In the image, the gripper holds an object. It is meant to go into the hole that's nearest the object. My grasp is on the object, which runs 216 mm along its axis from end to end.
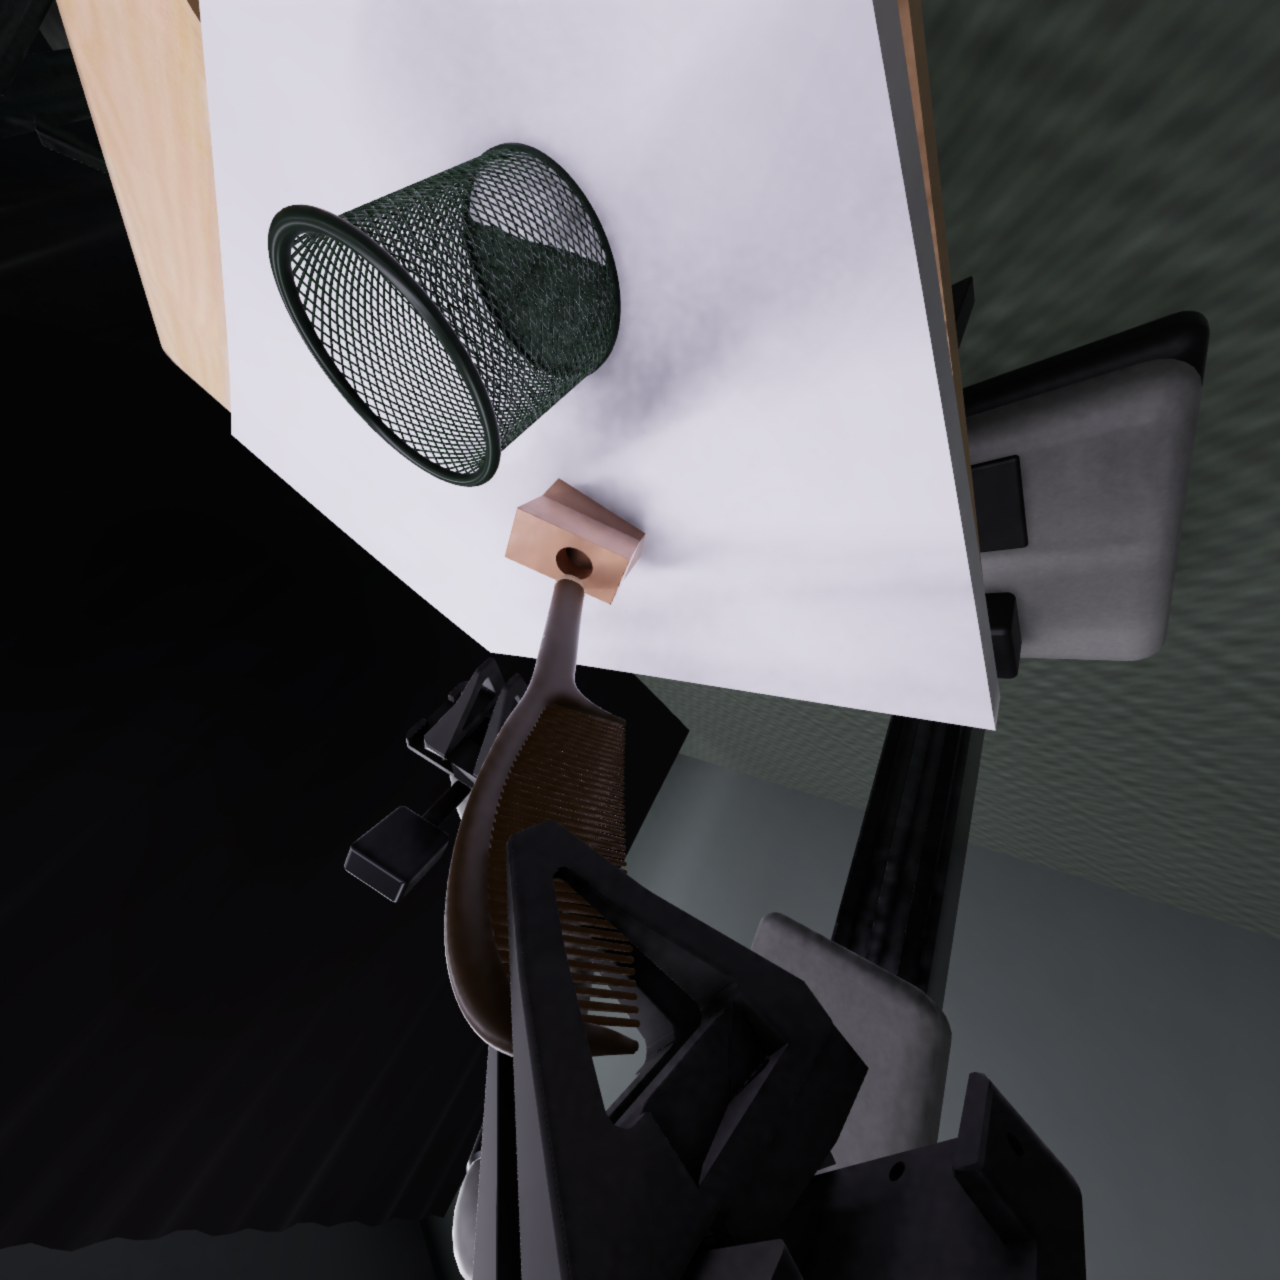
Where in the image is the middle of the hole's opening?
(574, 563)
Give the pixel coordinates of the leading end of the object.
(570, 583)
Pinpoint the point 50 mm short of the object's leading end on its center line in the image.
(563, 624)
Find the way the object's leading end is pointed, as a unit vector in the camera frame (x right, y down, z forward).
[-0.06, -0.55, 0.84]
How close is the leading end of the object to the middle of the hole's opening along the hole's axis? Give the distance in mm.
12 mm
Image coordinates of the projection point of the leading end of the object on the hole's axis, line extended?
(568, 569)
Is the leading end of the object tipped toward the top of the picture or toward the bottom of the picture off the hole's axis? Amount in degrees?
up, 5°
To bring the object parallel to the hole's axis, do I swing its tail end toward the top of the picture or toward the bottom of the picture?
up
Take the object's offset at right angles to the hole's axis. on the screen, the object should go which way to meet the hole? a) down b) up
b
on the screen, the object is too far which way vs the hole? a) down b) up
a
